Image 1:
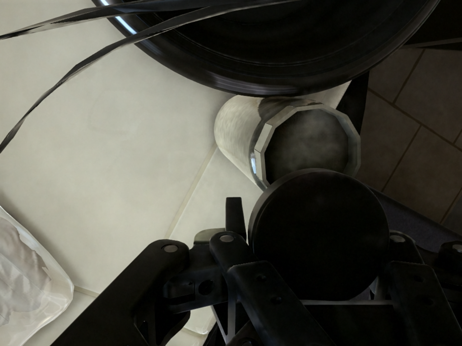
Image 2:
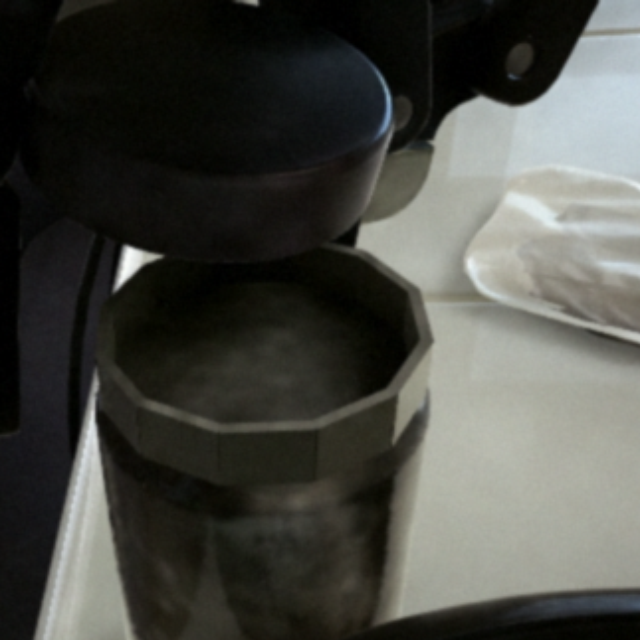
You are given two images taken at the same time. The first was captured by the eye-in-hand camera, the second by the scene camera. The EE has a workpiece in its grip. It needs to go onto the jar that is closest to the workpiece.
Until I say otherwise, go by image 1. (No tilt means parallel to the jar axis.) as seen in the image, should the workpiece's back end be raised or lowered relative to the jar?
it should be lowered.

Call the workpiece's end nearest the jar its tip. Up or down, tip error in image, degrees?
Down 7°

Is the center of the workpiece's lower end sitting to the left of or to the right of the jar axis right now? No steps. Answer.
Left

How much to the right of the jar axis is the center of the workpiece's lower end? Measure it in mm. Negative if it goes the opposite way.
-3.0
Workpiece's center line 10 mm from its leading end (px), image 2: (208, 82)
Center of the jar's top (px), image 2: (258, 323)
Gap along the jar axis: 9.6 mm

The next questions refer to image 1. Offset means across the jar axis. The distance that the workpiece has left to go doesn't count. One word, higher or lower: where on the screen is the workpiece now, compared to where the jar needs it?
lower

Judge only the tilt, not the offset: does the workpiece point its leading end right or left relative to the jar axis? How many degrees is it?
Right, 9 degrees
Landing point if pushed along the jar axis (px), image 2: (197, 223)
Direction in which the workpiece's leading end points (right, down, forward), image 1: [-0.06, -0.12, 0.99]
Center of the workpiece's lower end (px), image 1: (312, 232)
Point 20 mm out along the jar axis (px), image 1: (340, 172)
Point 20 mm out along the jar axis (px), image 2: (259, 166)
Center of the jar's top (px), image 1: (312, 158)
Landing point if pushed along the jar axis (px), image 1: (301, 222)
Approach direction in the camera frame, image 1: [-0.21, -0.24, 0.95]
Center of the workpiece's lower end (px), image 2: (194, 156)

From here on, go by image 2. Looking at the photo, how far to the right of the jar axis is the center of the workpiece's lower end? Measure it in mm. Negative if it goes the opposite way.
-7.2

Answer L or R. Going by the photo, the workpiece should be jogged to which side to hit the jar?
R
